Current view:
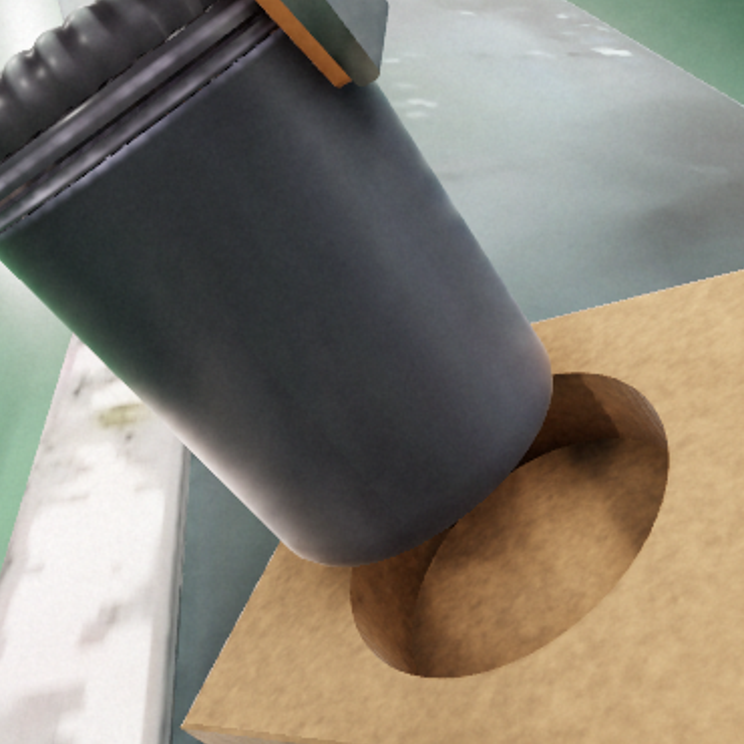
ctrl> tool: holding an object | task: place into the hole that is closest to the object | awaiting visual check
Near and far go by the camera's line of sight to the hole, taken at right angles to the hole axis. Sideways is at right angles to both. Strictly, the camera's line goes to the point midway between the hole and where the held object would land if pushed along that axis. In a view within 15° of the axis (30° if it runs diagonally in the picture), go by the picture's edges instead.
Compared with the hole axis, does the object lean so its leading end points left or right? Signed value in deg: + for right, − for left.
-3
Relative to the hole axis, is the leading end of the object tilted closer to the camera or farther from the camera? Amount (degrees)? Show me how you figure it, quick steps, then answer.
If it were straight, the object would be seen about 58° from end-on
It's seen about 62° from end-on
Its rear end leans 62 - 58 = 4° farther from the camera, so its leading end points closer to the camera
Final answer: 4° closer
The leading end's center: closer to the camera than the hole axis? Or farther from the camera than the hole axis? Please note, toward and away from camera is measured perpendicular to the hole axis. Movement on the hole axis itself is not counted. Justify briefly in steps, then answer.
Leading end at (421, 450), hole at (497, 508)
Gap along the axis ≈ 2.7 mm
Pushed straight in, it lands at (429, 458)
Its miss has a component of 81.8 px farther from the camera
Scale that way ≈ 3.22 px/mm
Offset = 81.8 / 3.22 = 25.4 mm
Final answer: Farther
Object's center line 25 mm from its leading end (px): (343, 352)
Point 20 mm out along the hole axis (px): (429, 432)
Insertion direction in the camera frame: [0.54, 0.65, 0.54]
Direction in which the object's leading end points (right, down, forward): [0.53, 0.71, 0.47]
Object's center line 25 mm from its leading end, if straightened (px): (340, 360)
